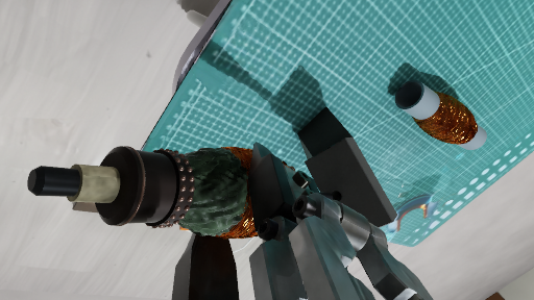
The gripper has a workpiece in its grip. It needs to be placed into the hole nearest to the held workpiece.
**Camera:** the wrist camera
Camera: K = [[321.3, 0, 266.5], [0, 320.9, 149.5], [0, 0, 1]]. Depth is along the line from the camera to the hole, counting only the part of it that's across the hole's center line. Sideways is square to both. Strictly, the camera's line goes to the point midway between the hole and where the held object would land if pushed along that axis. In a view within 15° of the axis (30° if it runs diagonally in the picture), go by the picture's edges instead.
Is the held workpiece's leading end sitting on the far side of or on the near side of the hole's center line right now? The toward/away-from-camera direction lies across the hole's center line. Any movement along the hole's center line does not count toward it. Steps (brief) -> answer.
Leading end at (329, 197), hole at (335, 196)
Gap along the axis ≈ 2.4 mm
Pushed straight in, it lands at (330, 196)
Its miss has a component of 5.0 px to the far side
Scale that way ≈ 1.43 px/mm
Offset = 5.0 / 1.43 = 3.5 mm
So: Far side

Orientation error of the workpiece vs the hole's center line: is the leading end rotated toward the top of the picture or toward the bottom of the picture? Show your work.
Leading end at (329, 197)
50 mm back along its center line: (288, 195)
If it were straight, that would be at (298, 215)
The difference has a component of 22.5 px toward the top of the picture
At about 1.94 px/mm, that's 22.5 / 1.94 = 11.6 mm
Its tail end leans asin(11.6 / 50) = 13° that way, so its leading end points toward the bottom of the picture
So: Down
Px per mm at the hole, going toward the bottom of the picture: 1.6
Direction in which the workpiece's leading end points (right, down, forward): [0.59, 0.14, 0.80]
